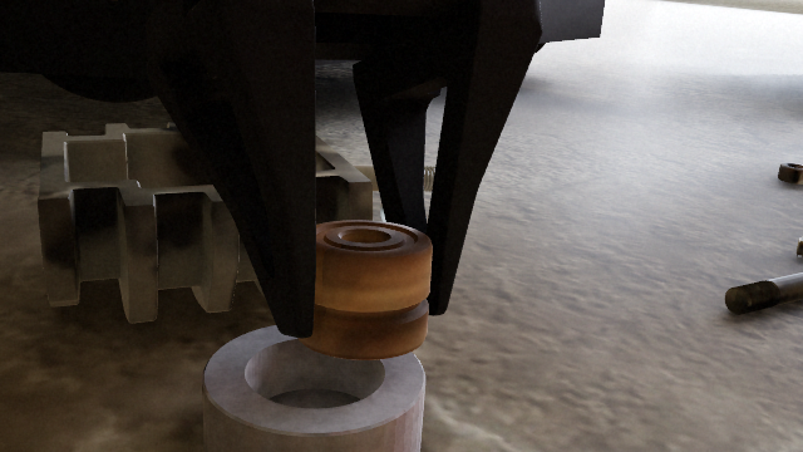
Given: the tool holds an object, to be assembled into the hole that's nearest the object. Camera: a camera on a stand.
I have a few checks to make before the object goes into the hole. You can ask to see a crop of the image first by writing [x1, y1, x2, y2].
[130, 62, 520, 452]
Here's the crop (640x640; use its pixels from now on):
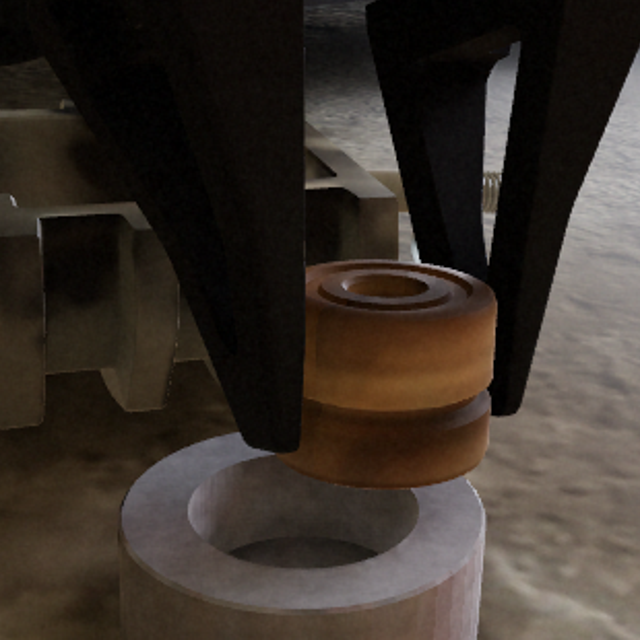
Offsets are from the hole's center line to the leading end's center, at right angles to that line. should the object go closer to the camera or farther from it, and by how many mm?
closer to the camera, 5 mm
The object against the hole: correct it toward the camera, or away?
toward the camera
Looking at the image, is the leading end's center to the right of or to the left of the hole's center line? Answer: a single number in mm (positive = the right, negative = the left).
11
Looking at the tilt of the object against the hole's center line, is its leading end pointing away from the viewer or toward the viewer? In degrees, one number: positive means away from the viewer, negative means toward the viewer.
-5
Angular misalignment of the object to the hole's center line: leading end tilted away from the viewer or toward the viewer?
toward
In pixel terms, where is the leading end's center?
(379, 448)
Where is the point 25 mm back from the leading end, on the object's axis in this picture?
(385, 293)
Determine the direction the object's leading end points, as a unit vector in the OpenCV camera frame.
[-0.05, 0.97, 0.26]
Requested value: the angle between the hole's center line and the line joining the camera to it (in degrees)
60°
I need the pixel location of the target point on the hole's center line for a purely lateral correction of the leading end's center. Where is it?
(305, 463)
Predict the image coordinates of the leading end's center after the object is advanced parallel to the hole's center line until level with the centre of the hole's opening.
(377, 490)
